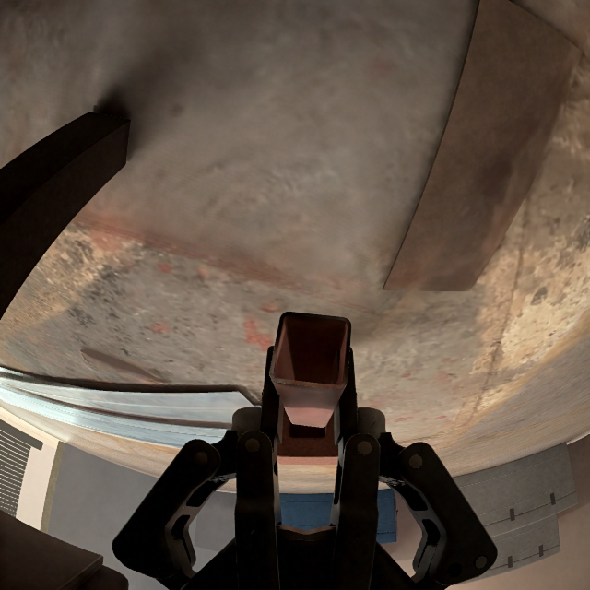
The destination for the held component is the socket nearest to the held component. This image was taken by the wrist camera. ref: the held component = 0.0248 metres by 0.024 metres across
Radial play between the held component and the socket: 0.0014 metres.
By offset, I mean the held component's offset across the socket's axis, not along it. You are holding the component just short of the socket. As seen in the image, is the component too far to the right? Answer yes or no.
Yes
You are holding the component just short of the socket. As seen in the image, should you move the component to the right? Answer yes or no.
No
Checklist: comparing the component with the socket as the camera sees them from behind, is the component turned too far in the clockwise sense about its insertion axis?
Yes
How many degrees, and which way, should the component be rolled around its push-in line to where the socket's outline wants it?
7° counterclockwise.
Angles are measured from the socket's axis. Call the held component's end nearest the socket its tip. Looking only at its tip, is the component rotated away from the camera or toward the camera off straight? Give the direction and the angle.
Away from the camera, 10°
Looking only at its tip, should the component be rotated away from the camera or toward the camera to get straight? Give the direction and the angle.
Toward the camera, 10°
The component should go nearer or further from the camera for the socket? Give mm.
Nearer, 2.4 mm.
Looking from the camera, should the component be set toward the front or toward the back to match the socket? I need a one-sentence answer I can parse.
It should be set toward the front.
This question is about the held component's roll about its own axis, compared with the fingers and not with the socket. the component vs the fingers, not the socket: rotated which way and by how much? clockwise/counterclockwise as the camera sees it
clockwise, 6°
